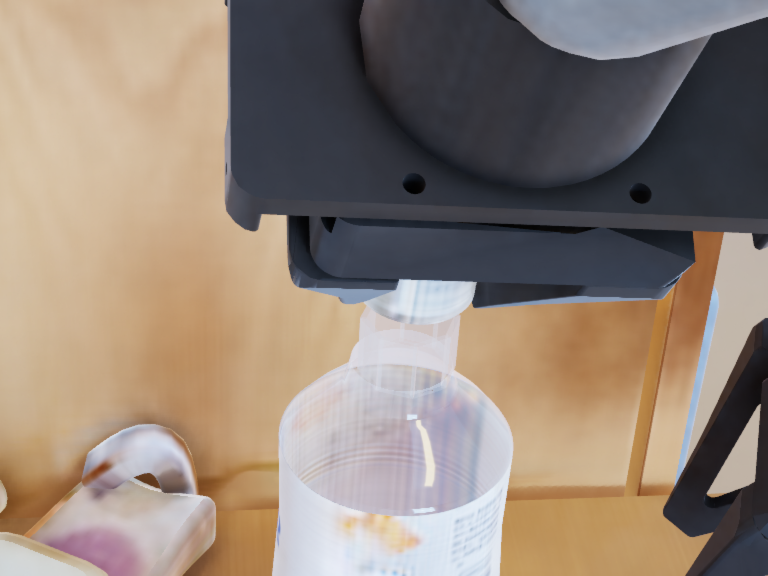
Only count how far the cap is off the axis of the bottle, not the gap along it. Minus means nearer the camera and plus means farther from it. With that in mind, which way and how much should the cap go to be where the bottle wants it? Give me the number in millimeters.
+1 mm
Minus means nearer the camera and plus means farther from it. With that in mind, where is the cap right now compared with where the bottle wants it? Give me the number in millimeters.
-1 mm
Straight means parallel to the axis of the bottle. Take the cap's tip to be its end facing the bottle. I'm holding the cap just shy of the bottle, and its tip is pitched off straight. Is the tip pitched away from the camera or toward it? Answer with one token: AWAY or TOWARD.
AWAY
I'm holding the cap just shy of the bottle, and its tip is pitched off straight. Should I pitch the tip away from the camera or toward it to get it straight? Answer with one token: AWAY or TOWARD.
TOWARD
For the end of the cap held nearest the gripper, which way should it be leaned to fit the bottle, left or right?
left
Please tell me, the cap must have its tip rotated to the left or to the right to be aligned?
To the right.
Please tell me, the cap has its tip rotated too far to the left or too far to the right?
Too far to the left.
